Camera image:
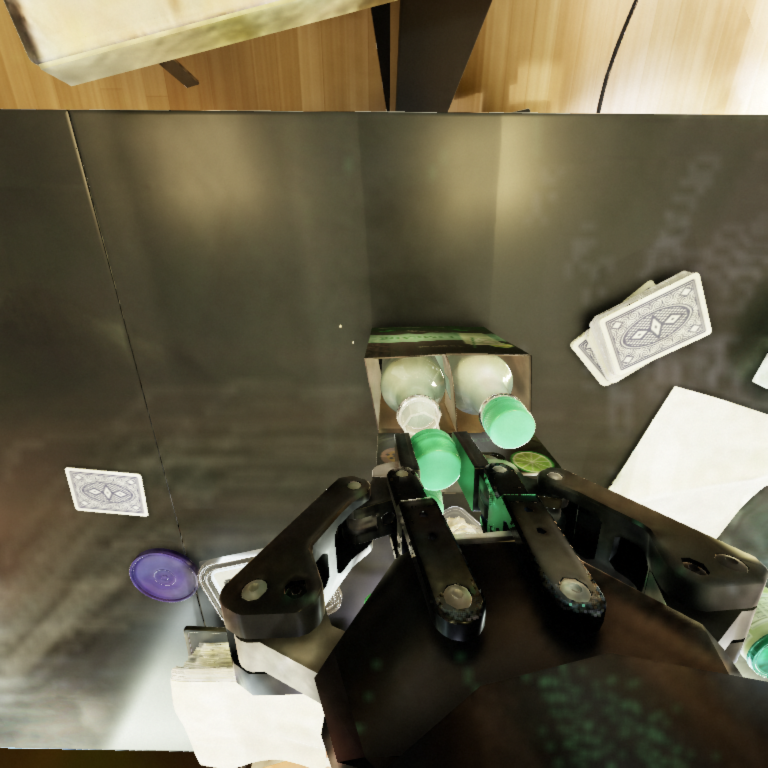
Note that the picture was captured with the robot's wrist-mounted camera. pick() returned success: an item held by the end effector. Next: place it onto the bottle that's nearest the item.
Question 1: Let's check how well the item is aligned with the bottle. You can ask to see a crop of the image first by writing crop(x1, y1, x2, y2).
crop(390, 380, 490, 480)
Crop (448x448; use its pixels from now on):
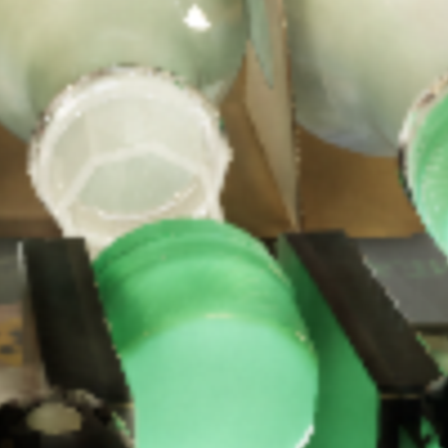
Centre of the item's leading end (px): [178, 307]
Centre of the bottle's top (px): [140, 217]
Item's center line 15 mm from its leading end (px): [202, 389]
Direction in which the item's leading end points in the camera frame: [-0.05, -0.41, 0.91]
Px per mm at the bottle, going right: 8.1
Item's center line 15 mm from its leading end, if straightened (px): [194, 381]
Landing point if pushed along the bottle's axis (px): [165, 250]
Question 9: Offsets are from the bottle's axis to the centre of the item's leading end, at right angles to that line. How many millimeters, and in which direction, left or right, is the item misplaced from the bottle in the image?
2.2 mm, right
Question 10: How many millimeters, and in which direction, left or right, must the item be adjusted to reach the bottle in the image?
2.2 mm, left
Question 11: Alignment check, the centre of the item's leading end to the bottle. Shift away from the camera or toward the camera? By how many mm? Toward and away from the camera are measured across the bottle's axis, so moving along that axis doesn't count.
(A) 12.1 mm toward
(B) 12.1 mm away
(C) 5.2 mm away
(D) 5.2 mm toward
D
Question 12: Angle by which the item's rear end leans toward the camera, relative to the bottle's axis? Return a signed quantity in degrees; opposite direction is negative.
-5
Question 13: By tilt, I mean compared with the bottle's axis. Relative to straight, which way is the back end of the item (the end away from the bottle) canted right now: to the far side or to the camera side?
Far side
